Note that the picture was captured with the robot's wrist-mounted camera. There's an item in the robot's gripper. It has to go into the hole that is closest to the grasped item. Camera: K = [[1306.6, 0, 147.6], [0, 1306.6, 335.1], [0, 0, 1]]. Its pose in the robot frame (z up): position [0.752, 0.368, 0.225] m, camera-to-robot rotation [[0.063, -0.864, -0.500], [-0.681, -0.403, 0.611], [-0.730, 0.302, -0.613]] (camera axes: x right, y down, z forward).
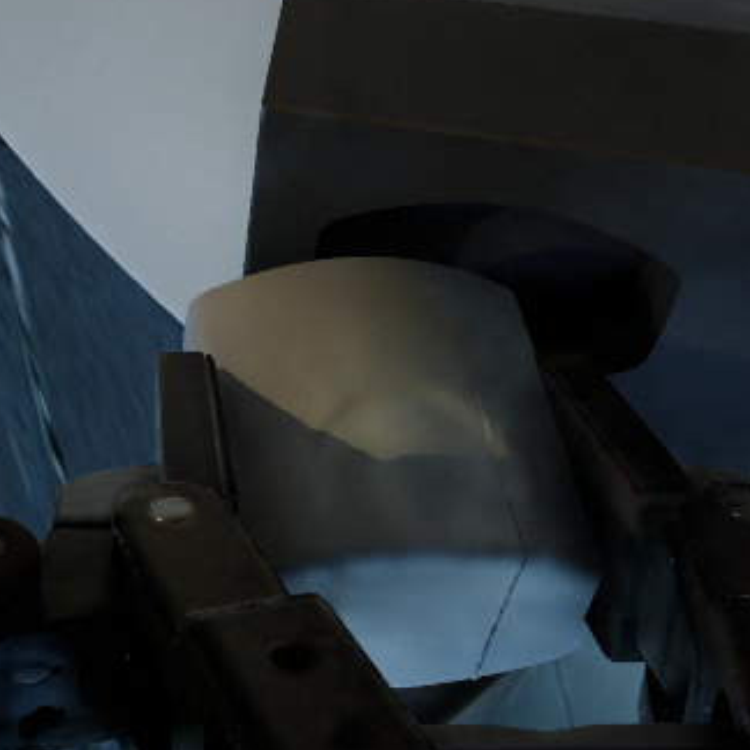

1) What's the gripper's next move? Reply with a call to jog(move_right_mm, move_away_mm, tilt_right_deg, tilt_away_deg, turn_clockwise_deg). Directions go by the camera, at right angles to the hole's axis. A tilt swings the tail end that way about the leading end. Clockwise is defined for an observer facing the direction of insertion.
jog(18.2, -3.1, -13, 0, 0)
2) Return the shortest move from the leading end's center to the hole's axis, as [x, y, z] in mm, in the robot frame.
[4.9, -15.1, -9.4]
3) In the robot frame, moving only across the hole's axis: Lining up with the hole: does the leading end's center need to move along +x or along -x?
+x
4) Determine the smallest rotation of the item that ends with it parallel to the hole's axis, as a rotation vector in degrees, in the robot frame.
[-12, 1, -4]
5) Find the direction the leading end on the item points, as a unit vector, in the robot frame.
[0.28, 0.74, -0.61]
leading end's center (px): (346, 336)
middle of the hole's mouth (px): (485, 297)
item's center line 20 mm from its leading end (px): (369, 450)
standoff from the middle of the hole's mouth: 6 mm
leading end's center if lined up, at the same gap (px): (484, 329)
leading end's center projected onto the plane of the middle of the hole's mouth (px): (350, 305)
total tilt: 13 degrees
